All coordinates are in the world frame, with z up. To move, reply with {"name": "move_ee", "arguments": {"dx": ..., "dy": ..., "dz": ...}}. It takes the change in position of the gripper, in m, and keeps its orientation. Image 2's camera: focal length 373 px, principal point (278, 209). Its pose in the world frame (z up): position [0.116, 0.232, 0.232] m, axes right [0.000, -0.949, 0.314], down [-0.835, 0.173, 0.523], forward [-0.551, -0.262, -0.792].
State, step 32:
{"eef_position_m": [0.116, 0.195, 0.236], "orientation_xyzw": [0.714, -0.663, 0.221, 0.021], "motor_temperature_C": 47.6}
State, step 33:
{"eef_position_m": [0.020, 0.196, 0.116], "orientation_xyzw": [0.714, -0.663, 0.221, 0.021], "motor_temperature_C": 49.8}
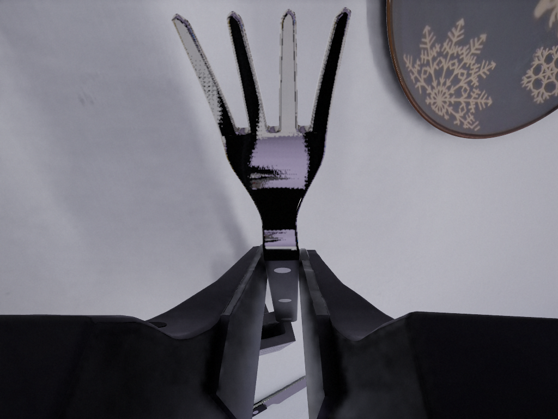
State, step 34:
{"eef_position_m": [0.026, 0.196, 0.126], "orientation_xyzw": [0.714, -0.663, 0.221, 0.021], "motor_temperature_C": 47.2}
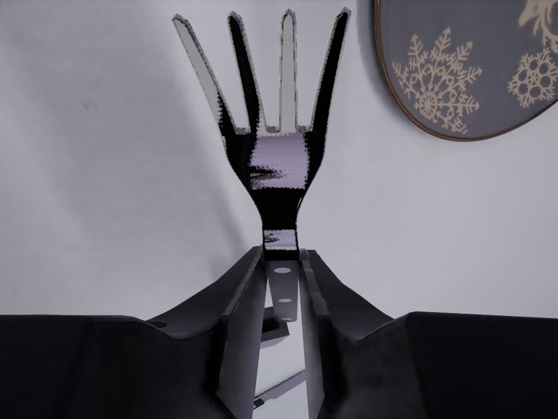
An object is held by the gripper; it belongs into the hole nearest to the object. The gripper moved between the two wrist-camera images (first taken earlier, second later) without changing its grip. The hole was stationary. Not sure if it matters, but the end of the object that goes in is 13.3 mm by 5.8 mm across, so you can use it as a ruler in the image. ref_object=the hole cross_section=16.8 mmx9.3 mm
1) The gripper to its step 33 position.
{"name": "move_ee", "arguments": {"dx": -0.006, "dy": 0.000, "dz": -0.010}}
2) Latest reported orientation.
[0.714, -0.663, 0.221, 0.021]
